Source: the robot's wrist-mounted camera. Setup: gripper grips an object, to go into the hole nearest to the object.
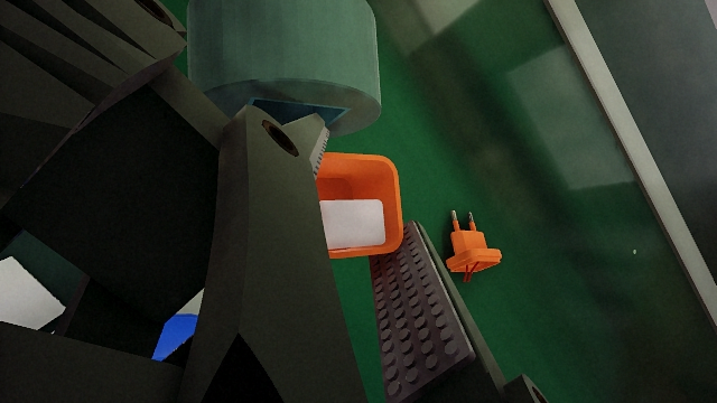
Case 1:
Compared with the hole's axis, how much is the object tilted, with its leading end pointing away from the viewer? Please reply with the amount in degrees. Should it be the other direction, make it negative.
+2.0

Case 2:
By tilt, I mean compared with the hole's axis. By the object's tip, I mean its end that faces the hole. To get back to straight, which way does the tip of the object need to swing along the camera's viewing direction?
Toward the camera

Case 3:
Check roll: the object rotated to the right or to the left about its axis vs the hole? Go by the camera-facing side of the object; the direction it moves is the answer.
right

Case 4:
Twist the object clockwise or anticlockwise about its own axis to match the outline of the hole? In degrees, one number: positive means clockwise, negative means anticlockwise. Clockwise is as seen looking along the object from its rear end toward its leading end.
-2.7

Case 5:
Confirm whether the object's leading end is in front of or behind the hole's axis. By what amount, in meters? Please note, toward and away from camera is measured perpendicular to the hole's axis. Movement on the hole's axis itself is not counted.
0.0137 m in front

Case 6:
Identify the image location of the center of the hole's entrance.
(290, 118)

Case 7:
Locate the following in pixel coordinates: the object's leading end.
(333, 165)

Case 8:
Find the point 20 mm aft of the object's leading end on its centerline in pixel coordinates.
(337, 220)

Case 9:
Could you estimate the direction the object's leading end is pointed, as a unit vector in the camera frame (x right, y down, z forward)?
[-0.08, -0.99, 0.11]

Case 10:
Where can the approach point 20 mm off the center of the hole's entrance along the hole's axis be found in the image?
(292, 168)

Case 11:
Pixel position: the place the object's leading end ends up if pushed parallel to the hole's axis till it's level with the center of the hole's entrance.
(329, 106)

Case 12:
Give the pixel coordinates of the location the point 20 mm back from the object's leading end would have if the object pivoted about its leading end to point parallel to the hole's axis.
(336, 220)

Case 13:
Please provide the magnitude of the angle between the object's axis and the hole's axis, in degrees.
2.3
